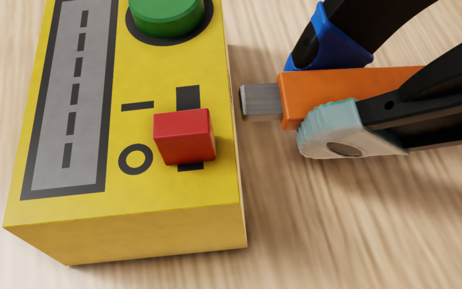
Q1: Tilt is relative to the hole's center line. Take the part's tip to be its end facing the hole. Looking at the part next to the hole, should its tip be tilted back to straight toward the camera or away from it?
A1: Its tip should be tilted back away from the camera.
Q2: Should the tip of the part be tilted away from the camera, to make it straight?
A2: Yes
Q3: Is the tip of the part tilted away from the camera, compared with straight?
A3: No
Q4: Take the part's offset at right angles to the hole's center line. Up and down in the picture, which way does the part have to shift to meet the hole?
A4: Up
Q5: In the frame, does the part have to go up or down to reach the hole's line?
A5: It has to go up in the frame.
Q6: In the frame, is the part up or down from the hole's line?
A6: It's down from the line in the frame.
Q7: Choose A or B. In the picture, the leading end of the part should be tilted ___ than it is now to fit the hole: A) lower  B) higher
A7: A
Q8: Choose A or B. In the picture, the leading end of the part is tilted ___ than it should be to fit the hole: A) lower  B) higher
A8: B
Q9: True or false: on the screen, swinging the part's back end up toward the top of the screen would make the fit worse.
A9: False
